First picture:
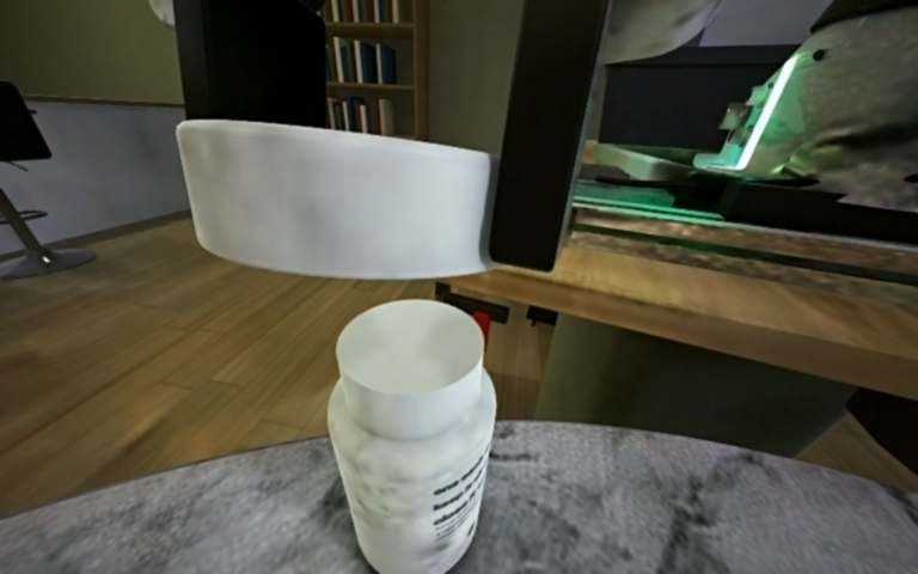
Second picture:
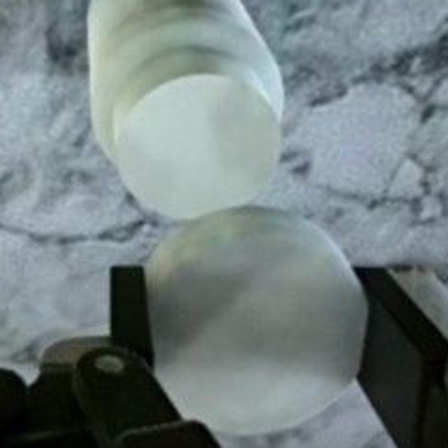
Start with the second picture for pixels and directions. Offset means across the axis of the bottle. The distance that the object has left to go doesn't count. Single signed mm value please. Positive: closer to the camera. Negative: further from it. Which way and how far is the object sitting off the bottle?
-18.1
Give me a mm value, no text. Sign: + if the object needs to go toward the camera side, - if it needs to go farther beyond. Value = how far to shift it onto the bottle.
18.1
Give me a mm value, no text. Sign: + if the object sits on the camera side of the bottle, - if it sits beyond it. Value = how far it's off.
-18.1
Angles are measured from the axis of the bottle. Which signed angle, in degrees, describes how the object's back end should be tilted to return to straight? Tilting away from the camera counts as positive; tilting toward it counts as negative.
+9°
